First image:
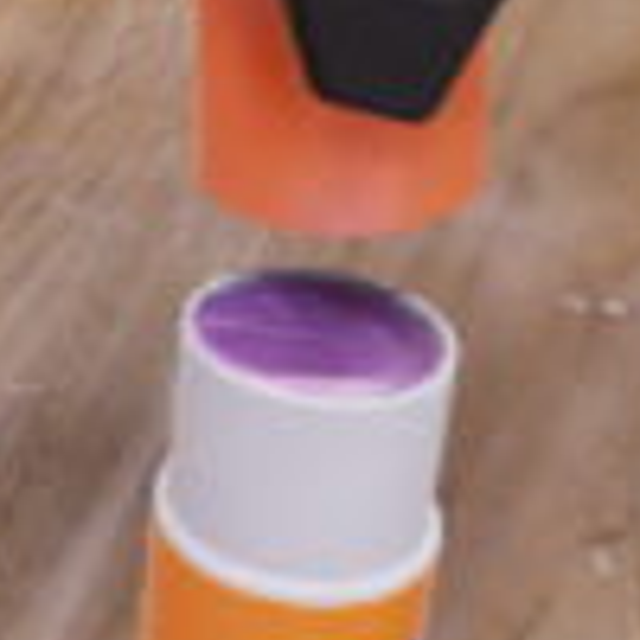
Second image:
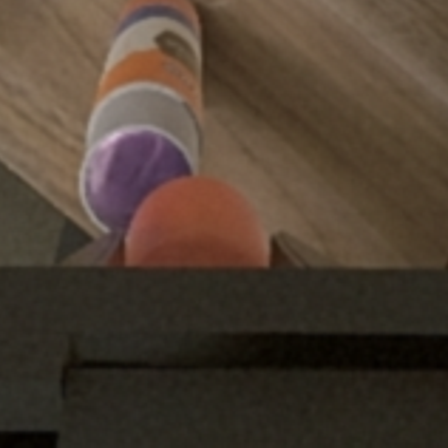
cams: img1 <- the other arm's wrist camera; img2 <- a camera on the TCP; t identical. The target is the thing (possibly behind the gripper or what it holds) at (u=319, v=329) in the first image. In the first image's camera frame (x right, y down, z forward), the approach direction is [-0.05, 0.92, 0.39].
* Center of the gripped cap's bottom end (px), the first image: (339, 166)
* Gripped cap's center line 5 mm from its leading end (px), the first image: (339, 119)
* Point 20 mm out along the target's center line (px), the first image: (345, 128)
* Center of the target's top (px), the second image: (138, 184)
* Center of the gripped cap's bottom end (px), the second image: (196, 248)
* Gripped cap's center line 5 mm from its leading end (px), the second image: (196, 261)
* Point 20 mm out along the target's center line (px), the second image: (130, 242)
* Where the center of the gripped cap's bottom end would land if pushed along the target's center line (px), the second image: (196, 219)
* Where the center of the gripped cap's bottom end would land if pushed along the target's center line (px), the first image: (327, 258)
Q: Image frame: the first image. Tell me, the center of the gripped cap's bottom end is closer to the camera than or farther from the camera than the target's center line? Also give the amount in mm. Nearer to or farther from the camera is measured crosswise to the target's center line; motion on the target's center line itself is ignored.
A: Farther, 13.9 mm
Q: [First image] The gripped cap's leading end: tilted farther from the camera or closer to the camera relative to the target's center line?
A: Farther
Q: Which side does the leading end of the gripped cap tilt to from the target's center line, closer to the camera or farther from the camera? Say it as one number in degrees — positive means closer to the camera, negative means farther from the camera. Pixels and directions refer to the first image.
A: -3
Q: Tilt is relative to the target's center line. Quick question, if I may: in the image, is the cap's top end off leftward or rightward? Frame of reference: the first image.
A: It is off 6° leftward.
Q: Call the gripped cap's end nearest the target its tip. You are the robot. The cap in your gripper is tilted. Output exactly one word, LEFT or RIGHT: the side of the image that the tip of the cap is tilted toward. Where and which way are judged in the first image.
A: RIGHT
